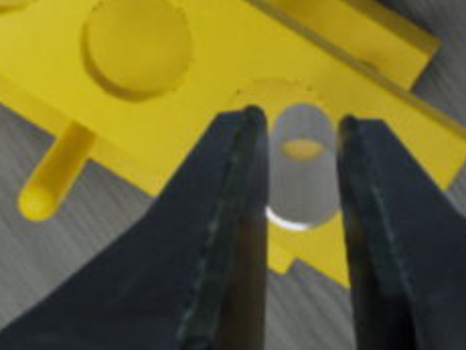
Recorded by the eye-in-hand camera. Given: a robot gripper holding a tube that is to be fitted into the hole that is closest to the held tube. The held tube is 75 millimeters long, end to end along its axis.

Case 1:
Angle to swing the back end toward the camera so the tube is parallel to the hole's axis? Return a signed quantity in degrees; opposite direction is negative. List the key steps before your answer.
Leading end at [302, 131]
50 mm back along its center line: [301, 160]
If it were straight, that would be at [300, 237]
The difference has a component of 73.8 px toward the camera
At about 6.51 px/mm, that's 73.8 / 6.51 = 11.3 mm
Its back end leans asin(11.3 / 50) = 13° that way, so its leading end points away from the camera
=> -13
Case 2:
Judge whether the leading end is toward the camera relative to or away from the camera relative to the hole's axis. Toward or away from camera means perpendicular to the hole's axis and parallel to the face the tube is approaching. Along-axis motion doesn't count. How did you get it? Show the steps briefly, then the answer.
Leading end at [302, 131], hole at [275, 133]
Gap along the axis ≈ 4.6 mm
Pushed straight in, it lands at [302, 124]
Its miss has a component of 10.7 px toward the camera
Scale that way ≈ 4.95 px/mm
Offset = 10.7 / 4.95 = 2.2 mm
=> Toward
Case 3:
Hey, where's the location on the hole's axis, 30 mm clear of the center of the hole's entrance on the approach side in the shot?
[270, 188]
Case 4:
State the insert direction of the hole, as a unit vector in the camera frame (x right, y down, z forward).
[-0.02, -0.12, 0.99]
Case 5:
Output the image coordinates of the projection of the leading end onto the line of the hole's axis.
[275, 140]
